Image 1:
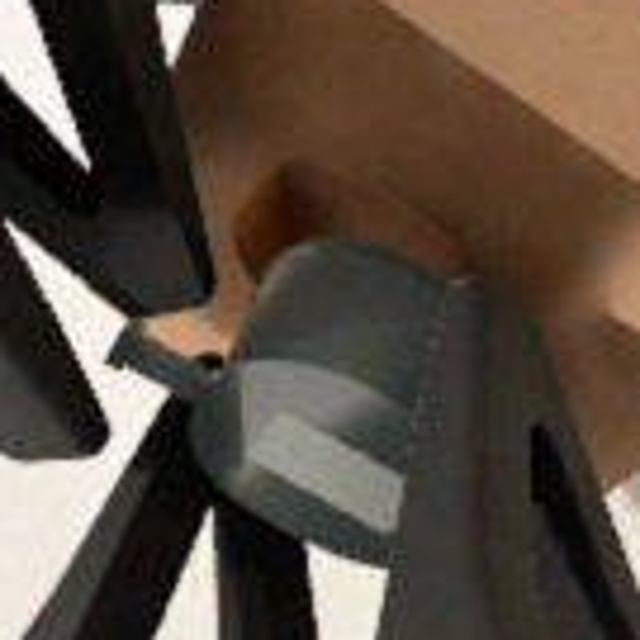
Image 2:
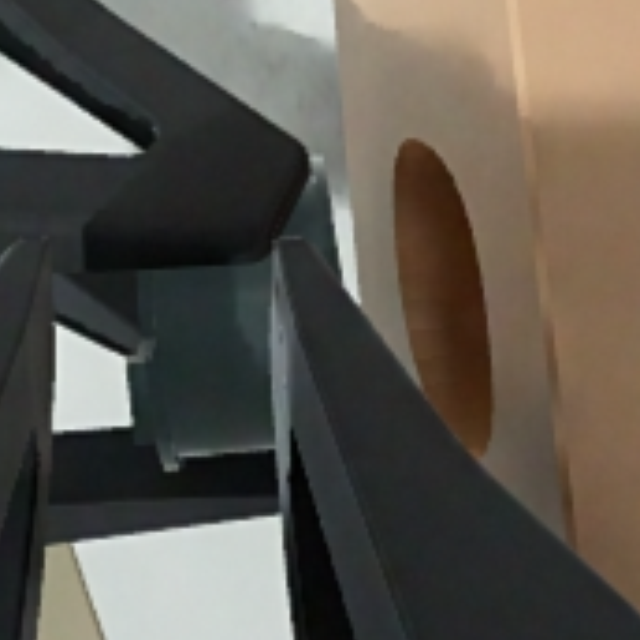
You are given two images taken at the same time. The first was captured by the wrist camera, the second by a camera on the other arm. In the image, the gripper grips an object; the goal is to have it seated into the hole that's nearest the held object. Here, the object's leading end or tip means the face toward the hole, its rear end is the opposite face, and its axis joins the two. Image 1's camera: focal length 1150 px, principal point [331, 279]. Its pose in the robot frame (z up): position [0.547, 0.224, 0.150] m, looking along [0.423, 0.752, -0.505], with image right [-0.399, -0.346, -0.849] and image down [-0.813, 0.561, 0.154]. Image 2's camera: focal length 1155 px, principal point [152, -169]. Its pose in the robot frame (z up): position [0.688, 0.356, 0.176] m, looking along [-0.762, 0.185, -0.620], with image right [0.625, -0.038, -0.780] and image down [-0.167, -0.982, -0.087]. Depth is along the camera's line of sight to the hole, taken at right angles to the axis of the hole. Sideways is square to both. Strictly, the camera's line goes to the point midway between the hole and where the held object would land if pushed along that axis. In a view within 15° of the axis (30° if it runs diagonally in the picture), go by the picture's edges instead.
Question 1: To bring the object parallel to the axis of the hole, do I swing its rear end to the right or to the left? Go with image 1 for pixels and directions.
Left

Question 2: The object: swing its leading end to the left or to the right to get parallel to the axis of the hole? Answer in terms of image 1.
Right

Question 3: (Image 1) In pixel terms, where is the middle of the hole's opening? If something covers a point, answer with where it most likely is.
[353, 272]

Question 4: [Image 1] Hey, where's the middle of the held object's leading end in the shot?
[385, 343]

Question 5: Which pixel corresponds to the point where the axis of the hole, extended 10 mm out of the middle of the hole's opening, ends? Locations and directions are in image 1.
[318, 322]

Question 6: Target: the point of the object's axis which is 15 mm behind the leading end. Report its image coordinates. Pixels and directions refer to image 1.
[350, 436]

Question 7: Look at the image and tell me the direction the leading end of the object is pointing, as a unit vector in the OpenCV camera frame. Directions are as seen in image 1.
[0.29, -0.64, 0.71]

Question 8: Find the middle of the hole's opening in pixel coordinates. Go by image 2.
[435, 287]

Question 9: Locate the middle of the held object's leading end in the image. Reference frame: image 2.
[343, 293]

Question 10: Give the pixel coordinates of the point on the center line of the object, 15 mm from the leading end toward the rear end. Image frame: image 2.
[207, 307]

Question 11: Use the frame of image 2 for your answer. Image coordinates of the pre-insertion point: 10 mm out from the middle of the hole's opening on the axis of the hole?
[339, 294]

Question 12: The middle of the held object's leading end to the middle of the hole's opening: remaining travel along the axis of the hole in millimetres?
8 mm

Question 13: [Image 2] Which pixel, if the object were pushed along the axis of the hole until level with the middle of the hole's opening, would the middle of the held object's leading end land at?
[417, 287]

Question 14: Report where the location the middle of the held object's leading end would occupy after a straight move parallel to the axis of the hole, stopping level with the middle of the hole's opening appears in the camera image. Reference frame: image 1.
[411, 301]
